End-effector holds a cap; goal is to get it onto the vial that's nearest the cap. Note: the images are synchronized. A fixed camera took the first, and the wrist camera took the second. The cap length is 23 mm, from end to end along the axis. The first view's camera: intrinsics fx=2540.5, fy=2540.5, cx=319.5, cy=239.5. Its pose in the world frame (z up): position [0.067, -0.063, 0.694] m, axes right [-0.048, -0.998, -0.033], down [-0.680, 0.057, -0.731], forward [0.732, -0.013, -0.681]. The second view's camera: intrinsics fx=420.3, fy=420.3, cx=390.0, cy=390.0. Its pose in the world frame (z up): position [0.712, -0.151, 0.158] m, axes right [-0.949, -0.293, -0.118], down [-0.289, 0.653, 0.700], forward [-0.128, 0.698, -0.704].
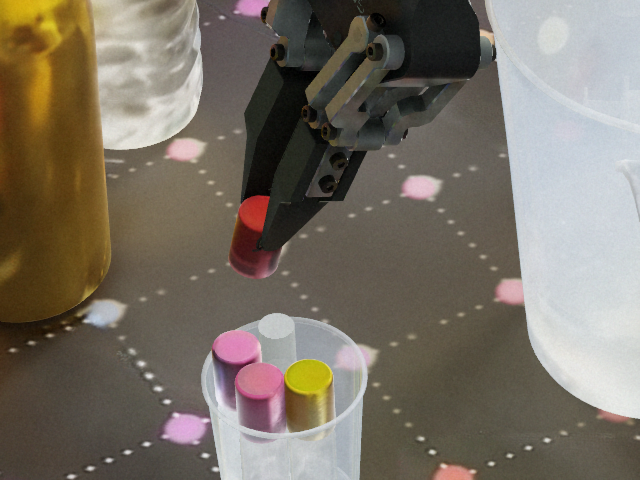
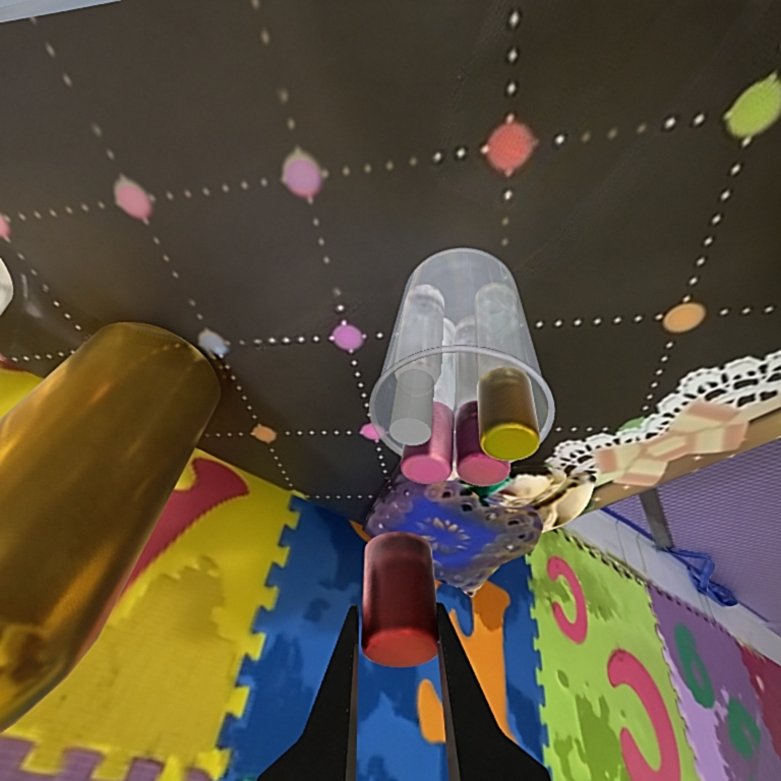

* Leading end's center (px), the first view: [253, 260]
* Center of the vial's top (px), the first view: [276, 325]
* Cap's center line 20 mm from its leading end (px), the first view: [262, 219]
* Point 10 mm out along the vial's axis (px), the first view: [275, 305]
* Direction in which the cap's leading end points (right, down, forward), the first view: [-0.17, 0.67, 0.72]
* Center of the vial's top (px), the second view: [410, 432]
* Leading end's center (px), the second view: [398, 551]
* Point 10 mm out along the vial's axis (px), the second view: [407, 459]
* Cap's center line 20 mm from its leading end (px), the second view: [400, 635]
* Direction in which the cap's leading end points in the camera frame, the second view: [-0.01, -0.58, 0.82]
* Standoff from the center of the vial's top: 33.5 mm
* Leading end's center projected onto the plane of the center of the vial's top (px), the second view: [409, 446]
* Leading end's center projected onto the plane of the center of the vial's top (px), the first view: [258, 331]
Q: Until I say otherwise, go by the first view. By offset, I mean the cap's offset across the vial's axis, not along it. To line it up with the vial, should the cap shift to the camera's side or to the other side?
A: the other side
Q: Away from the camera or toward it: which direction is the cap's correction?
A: Away from the camera.
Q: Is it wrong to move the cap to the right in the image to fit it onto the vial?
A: No
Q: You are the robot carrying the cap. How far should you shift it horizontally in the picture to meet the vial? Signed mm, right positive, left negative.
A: +6.3 mm
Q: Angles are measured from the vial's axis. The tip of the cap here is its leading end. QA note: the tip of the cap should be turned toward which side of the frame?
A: Right
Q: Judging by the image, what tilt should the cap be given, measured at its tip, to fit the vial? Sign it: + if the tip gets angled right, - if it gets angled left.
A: 11°
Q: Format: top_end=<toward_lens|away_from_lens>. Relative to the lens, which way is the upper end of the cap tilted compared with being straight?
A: top_end=toward_lens
